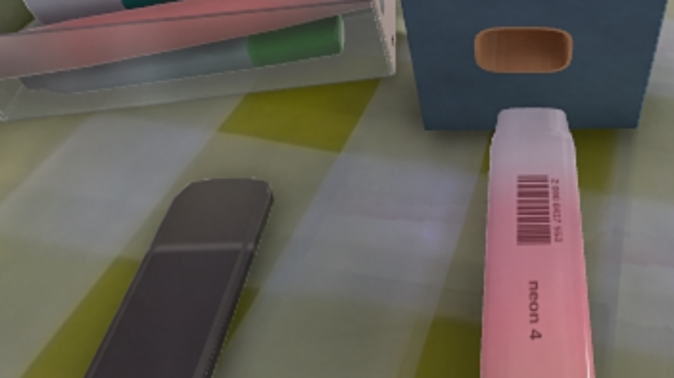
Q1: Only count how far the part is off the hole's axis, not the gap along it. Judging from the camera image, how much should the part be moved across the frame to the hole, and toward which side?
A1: 2.1 mm toward the left

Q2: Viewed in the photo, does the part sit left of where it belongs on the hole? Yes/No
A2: No

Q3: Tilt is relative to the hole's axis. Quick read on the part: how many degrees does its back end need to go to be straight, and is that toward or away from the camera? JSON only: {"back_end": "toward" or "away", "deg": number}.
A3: {"back_end": "toward", "deg": 3}

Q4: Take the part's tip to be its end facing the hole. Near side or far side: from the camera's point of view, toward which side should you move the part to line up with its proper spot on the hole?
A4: Near side

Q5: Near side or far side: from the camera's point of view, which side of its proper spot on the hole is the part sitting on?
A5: Far side
